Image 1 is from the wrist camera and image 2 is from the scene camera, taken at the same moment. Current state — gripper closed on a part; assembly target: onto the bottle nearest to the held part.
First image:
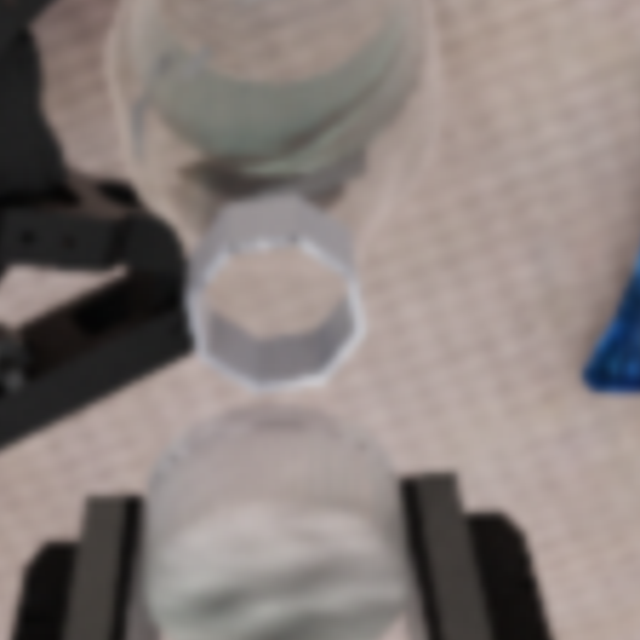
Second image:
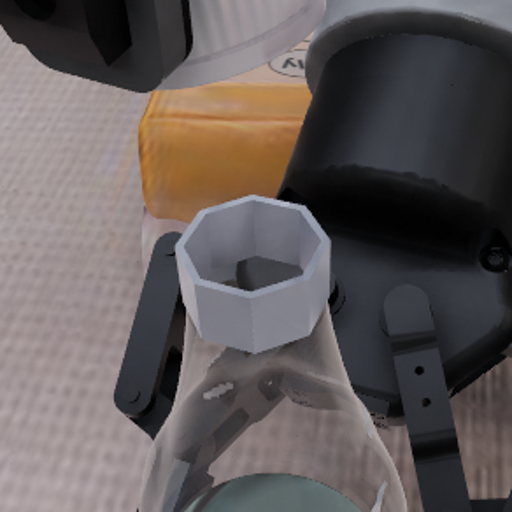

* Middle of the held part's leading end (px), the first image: [273, 493]
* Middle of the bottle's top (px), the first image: [275, 316]
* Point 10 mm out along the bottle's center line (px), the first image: [275, 353]
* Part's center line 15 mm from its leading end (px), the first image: [277, 588]
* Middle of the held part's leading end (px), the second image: [215, 33]
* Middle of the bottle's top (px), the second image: [252, 243]
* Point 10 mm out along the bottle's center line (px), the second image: [249, 195]
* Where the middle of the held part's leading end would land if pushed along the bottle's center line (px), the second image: [232, 234]
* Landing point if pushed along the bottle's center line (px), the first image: [273, 342]

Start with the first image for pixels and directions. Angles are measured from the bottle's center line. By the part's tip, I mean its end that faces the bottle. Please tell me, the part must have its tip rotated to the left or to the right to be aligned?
To the right.

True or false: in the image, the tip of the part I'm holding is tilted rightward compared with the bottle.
False

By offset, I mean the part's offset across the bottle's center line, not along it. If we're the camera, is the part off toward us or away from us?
away from us

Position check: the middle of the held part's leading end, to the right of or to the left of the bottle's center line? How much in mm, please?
Left, 0.3 mm

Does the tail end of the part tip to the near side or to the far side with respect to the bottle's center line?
Far side

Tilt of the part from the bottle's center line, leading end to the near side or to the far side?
Near side

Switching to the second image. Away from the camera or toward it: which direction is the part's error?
Away from the camera.

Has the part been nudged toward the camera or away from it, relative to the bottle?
Away from it
